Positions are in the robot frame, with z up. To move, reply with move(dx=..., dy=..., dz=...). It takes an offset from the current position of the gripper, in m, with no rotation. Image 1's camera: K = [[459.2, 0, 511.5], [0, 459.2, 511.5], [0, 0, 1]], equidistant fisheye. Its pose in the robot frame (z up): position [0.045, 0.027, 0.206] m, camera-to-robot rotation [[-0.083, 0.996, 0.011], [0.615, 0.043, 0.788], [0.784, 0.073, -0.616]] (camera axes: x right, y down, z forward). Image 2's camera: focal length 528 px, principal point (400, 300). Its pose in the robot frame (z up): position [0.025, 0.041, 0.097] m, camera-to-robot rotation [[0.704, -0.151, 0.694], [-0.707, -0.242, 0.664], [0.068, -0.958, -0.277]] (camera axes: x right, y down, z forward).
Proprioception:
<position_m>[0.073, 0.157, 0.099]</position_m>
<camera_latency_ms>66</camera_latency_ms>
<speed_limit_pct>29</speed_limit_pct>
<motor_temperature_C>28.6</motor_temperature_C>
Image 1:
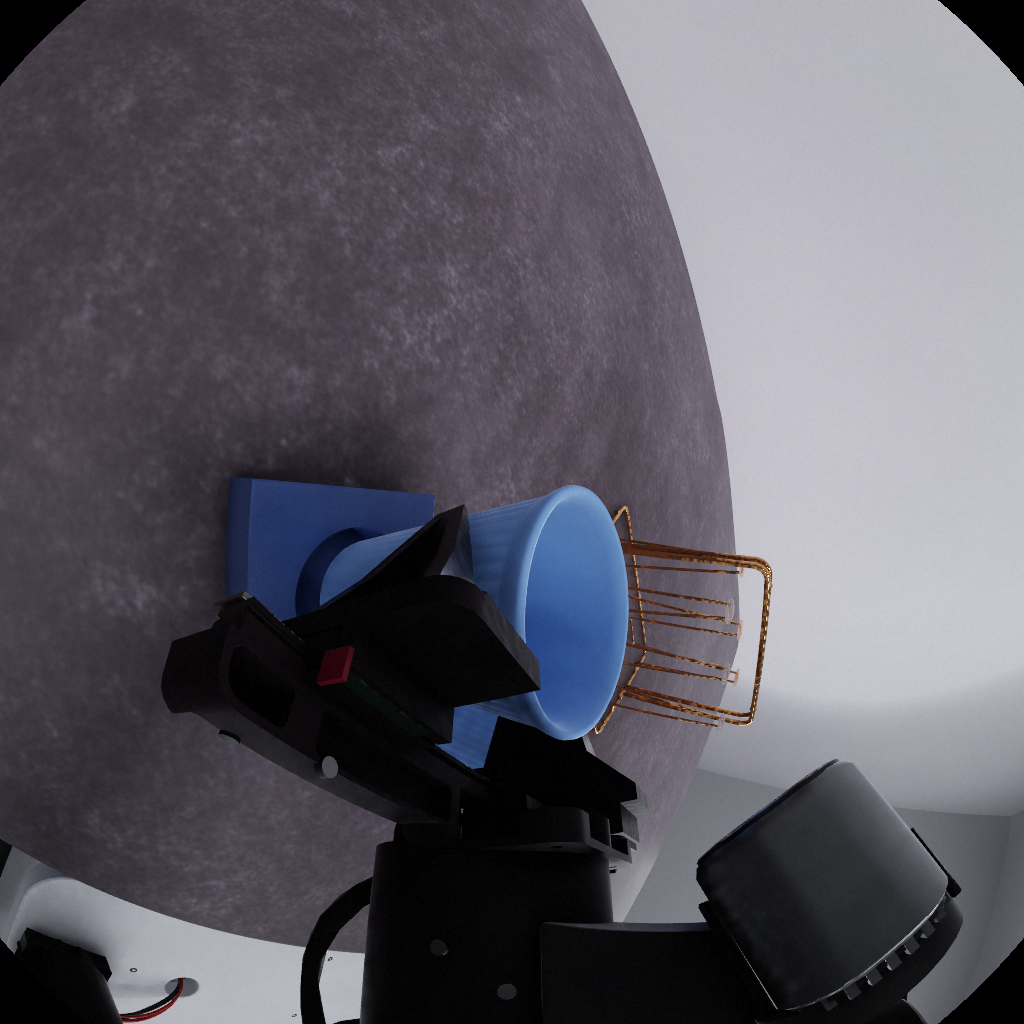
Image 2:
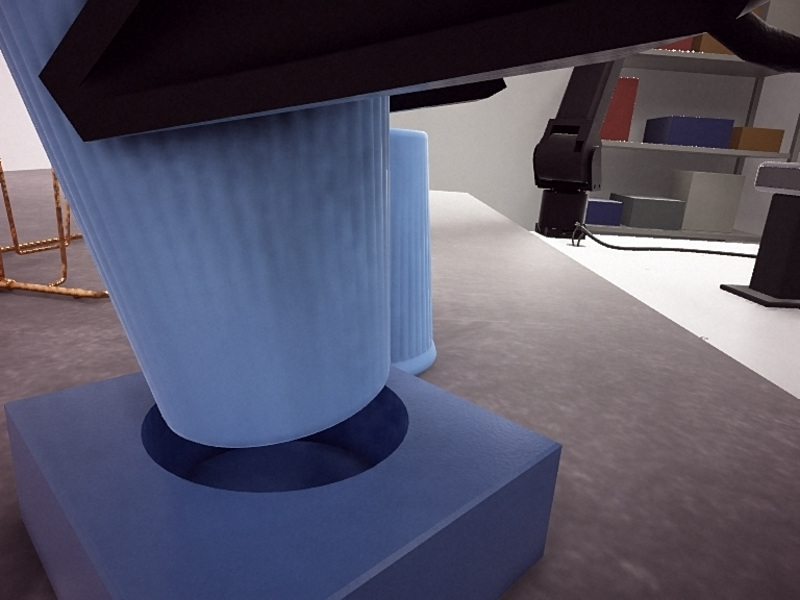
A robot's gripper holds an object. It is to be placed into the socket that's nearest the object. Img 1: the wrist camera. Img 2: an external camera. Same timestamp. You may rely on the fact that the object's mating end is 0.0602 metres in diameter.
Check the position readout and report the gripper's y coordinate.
0.157
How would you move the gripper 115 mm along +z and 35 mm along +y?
move(dx=0.000, dy=0.035, dz=0.115)
